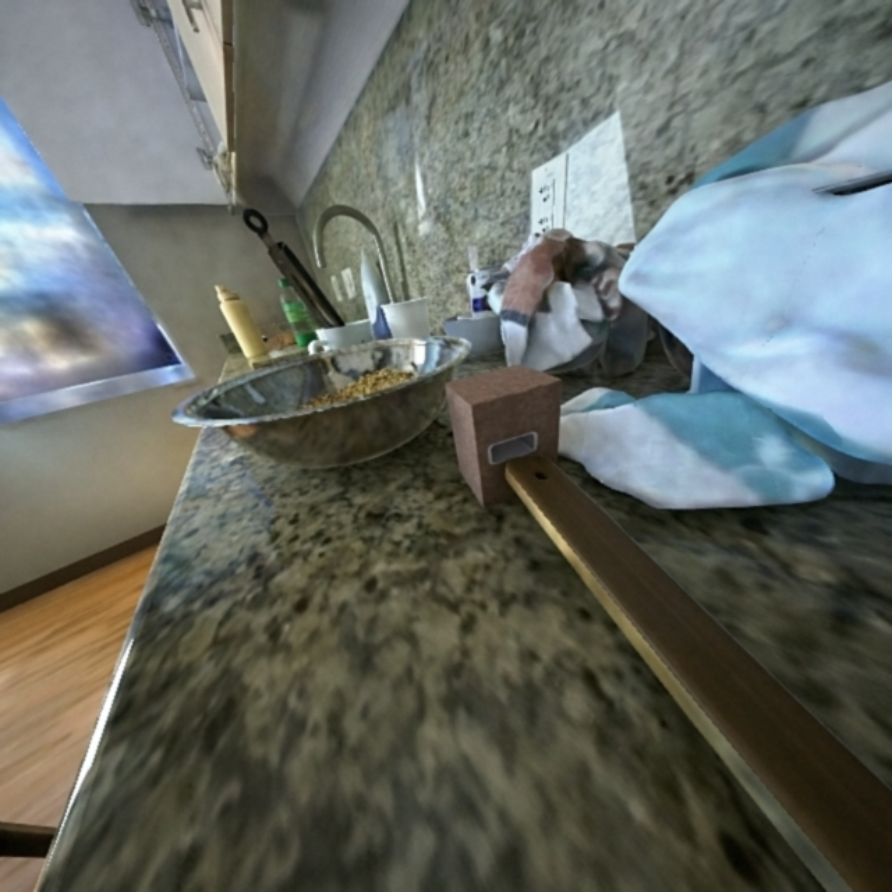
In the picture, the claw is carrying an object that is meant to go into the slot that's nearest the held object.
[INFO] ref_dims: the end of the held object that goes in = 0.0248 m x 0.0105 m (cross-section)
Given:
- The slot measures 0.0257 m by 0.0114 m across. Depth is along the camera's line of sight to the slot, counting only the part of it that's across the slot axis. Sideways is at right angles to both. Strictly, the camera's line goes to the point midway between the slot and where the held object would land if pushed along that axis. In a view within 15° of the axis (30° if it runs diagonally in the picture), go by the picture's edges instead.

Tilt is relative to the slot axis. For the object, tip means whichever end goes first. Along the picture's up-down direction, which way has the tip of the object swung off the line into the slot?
Upward
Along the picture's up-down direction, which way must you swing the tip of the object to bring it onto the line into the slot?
Downward
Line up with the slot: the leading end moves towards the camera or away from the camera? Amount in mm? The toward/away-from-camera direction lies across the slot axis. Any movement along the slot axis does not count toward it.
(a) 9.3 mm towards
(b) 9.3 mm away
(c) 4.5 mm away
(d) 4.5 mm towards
a
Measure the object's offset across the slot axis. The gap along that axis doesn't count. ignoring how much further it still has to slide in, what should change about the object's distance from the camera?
make it closer
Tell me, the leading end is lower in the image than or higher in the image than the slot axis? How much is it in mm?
2.6 mm lower
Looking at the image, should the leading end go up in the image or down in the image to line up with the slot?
Up
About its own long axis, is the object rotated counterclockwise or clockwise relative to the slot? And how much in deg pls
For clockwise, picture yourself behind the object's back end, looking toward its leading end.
8 degrees clockwise
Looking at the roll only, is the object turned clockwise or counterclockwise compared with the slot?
Clockwise
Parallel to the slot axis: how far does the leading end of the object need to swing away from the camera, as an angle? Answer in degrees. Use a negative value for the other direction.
0
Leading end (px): x=521, y=462
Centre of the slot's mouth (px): x=513, y=448
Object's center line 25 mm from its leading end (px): x=546, y=491
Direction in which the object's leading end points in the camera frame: [-0.24, -0.49, 0.83]
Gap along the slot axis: 1.9 mm
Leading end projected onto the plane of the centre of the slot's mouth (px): x=519, y=460
